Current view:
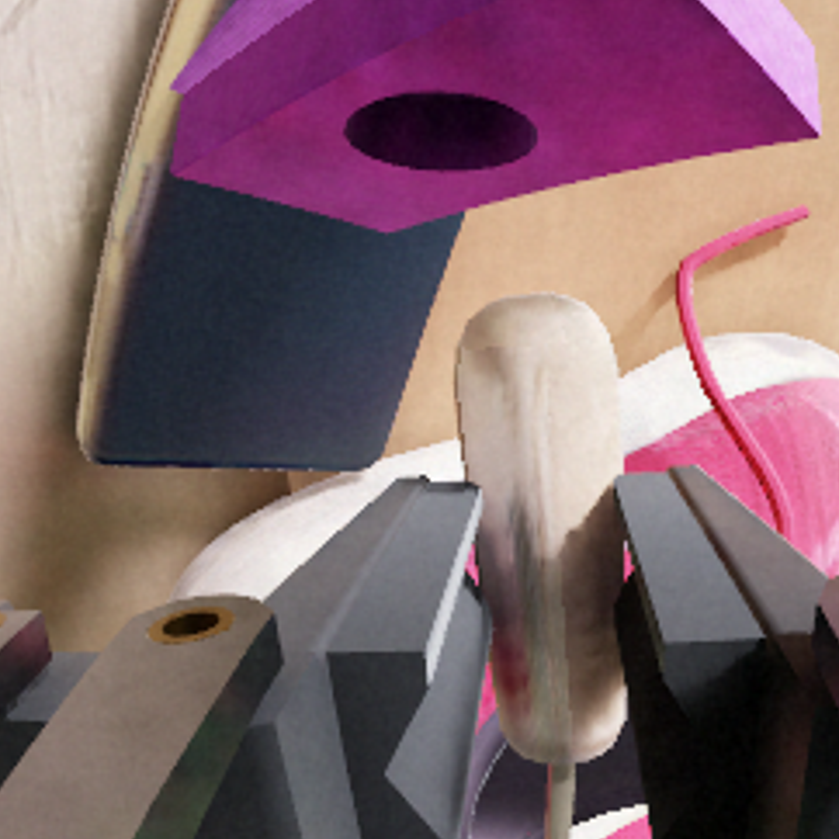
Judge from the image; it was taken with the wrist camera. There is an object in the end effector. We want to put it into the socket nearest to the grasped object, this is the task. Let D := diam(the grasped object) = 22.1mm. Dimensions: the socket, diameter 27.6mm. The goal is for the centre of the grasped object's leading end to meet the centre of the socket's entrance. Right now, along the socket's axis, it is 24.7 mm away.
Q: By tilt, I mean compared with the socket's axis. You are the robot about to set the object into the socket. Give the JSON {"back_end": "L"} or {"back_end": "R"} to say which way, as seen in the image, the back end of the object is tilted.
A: {"back_end": "R"}
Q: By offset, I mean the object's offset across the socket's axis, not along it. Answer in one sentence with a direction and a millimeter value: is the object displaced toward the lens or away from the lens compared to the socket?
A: It is displaced 3.5 mm toward the lens.
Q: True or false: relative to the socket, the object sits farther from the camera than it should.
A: False
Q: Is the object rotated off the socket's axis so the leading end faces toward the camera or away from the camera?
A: Toward
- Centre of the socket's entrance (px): (441, 135)
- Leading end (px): (528, 294)
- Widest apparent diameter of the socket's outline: 193 px
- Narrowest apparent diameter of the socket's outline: 79 px
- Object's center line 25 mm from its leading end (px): (543, 474)
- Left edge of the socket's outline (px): (344, 135)
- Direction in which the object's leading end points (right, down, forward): [-0.08, -0.93, -0.35]
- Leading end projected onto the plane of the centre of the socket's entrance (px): (535, 129)
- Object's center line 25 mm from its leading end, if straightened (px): (522, 480)
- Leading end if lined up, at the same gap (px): (430, 297)
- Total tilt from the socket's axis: 17°
